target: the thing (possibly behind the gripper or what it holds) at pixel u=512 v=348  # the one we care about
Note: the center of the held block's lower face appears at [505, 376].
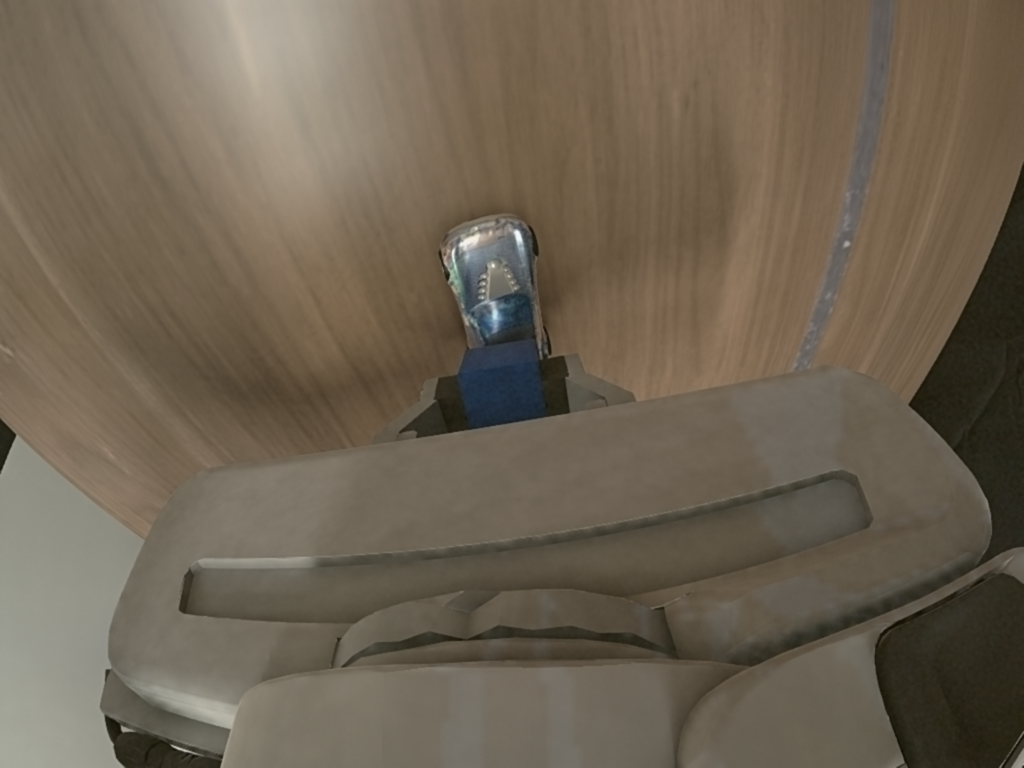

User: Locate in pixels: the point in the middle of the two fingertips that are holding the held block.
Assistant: [505, 381]
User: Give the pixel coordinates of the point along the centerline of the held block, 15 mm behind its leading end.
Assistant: [504, 392]
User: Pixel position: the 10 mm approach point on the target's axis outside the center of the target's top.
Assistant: [520, 366]
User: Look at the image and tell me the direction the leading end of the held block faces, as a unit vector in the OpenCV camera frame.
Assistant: [0.01, -0.37, 0.93]
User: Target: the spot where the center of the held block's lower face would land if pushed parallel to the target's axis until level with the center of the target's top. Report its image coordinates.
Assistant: [499, 358]
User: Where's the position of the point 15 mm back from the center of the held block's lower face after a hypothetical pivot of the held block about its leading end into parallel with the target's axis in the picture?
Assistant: [516, 406]
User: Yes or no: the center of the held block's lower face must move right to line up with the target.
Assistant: yes
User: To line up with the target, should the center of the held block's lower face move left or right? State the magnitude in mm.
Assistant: 6 mm right
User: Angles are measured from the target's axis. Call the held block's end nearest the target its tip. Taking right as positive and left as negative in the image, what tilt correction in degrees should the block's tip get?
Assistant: -7°
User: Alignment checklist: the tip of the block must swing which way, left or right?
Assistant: left
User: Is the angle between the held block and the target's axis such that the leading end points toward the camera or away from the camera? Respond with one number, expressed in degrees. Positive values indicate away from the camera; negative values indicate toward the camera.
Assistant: +27
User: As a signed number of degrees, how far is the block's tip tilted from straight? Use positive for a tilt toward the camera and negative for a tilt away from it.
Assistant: -27°
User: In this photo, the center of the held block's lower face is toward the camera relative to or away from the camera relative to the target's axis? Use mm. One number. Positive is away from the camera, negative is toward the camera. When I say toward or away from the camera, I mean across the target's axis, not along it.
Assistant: +2
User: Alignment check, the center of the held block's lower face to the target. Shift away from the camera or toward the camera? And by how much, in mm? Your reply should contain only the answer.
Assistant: 2 mm toward
